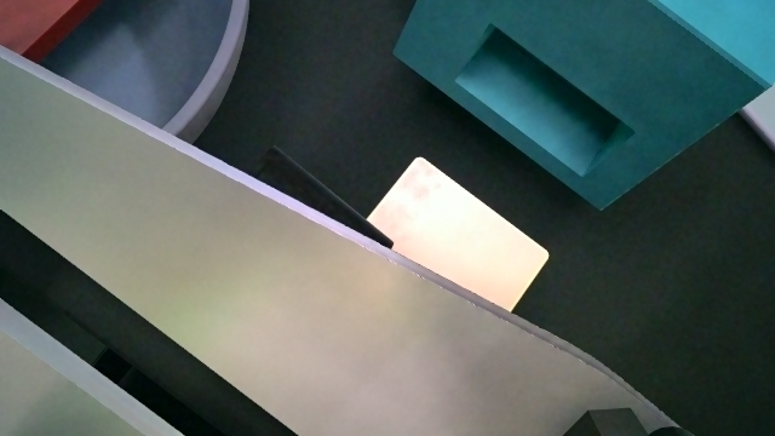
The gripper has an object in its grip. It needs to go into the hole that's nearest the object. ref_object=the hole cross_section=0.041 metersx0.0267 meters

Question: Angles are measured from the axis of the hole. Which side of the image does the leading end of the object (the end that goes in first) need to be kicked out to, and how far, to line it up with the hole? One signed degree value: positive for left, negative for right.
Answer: 2°

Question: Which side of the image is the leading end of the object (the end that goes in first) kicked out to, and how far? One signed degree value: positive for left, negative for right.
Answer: -2°

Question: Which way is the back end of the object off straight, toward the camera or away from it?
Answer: Away from the camera, by 12°.

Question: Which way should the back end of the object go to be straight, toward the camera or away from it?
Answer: Toward the camera, by 12°.

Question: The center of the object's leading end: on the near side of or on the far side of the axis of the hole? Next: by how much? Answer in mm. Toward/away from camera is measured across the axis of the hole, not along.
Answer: 0 mm

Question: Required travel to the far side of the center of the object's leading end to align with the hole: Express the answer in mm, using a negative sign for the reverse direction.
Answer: 0

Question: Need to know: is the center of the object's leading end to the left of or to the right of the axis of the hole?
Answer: Right

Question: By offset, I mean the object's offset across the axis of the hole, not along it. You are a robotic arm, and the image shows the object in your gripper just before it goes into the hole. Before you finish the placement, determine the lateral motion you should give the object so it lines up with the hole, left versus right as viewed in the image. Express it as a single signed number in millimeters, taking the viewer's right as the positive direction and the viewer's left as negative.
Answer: -3 mm

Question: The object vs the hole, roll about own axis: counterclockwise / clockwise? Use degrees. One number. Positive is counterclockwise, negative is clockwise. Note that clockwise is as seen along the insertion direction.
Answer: 2

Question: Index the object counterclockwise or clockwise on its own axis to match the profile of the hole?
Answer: Clockwise
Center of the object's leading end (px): (476, 213)
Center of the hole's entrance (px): (539, 104)
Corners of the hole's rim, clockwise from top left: (490, 22), (636, 132), (582, 177), (453, 80)
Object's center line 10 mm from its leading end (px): (449, 248)
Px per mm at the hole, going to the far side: 2.6
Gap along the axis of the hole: 34 mm
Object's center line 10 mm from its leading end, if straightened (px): (452, 246)
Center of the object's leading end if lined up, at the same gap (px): (466, 205)
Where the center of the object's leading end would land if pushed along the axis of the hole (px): (548, 111)
